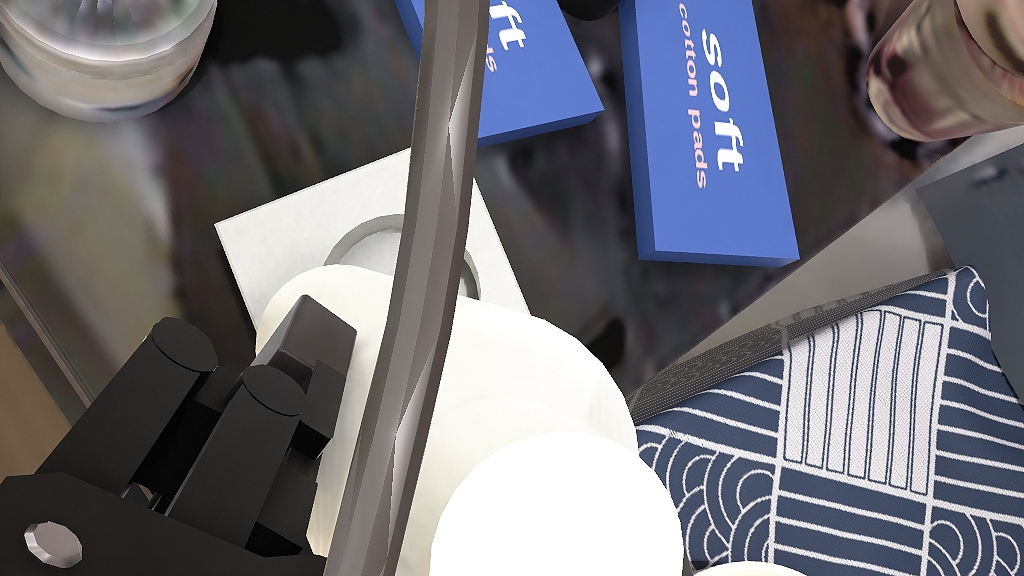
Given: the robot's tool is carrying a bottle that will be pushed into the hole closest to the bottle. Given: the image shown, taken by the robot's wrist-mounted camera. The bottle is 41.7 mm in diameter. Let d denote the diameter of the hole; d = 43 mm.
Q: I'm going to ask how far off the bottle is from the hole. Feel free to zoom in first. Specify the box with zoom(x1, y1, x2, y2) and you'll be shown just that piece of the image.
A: zoom(80, 46, 610, 576)
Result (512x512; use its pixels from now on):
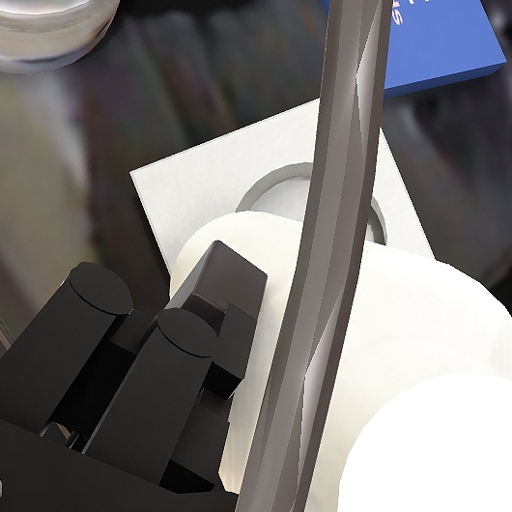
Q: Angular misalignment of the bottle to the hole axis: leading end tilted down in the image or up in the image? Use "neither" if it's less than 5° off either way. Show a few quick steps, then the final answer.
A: Leading end at (250, 289)
50 mm back along its center line: (272, 311)
If it were straight, that would be at (229, 277)
The difference has a component of 33.6 px down in the image
At about 4.48 px/mm, that's 33.6 / 4.48 = 7.5 mm
Its tail end leans asin(7.5 / 50) = 9° that way, so its leading end points up in the image
=> up
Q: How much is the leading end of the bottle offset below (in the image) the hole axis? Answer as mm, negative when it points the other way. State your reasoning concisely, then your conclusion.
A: Leading end at (250, 289), hole at (308, 239)
Gap along the axis ≈ 8.1 mm
Pushed straight in, it lands at (253, 291)
Its miss has a component of 51.8 px down in the image
Scale that way ≈ 3.65 px/mm
Offset = 51.8 / 3.65 = 14.2 mm
=> +14.2
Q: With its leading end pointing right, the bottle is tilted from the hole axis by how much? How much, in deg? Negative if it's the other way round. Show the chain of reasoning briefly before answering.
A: Leading end at (250, 289)
50 mm back along its center line: (272, 311)
If it were straight, that would be at (229, 277)
The difference has a component of 42.8 px right
At about 4.51 px/mm, that's 42.8 / 4.51 = 9.5 mm
Its tail end leans asin(9.5 / 50) = 11° that way, so its leading end points left
=> -11
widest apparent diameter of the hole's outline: 158 px
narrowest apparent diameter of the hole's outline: 155 px
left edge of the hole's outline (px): (229, 239)
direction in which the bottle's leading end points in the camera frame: [-0.24, -0.05, 0.97]
